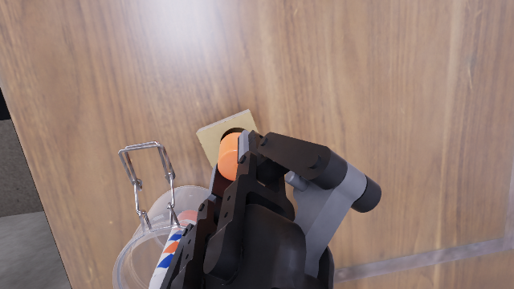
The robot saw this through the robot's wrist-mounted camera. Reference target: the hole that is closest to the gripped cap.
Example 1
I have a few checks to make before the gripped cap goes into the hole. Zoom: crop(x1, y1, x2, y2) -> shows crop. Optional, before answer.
crop(180, 110, 280, 210)
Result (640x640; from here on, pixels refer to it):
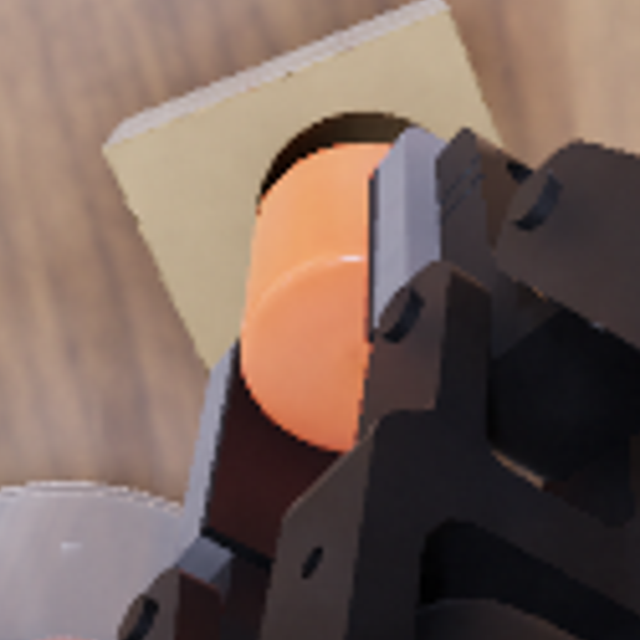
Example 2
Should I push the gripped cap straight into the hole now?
Not yet. Tilt the gripped cap's tail end 2° to the right and 17° toward the top of the picture, pivoting on its leading end. Then push it straight in.
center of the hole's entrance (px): (365, 217)
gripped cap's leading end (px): (367, 242)
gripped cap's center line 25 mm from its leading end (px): (364, 361)
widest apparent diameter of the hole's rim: 216 px
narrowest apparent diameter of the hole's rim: 208 px
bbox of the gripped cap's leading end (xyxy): [254, 142, 479, 336]
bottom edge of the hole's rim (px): (367, 321)
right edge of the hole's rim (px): (472, 215)
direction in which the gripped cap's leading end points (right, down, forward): [-0.06, -0.50, 0.87]
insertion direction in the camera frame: [-0.10, -0.23, 0.97]
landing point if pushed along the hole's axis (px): (364, 215)
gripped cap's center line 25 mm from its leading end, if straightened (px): (373, 299)
